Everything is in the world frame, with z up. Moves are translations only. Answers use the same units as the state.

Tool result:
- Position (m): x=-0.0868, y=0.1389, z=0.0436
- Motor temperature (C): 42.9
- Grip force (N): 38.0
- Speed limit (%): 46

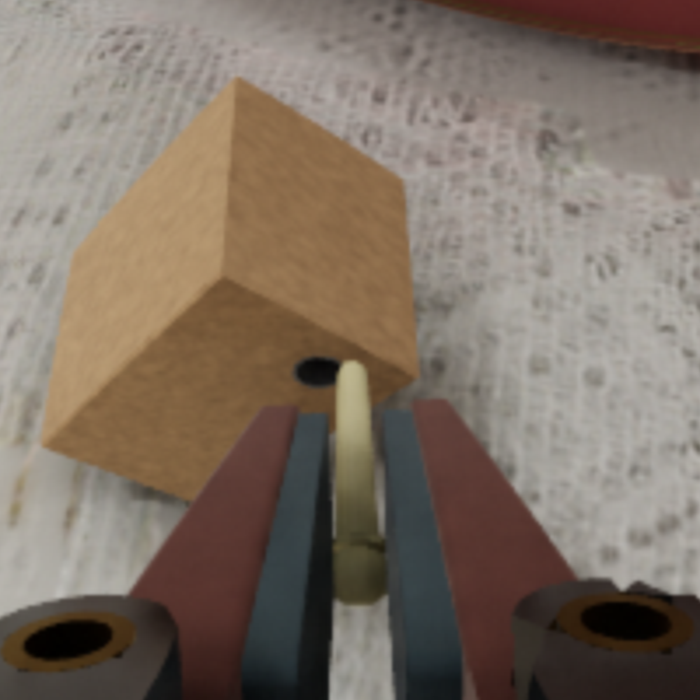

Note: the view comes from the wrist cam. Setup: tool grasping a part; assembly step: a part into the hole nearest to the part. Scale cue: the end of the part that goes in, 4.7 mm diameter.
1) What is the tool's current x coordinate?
-0.0868 m
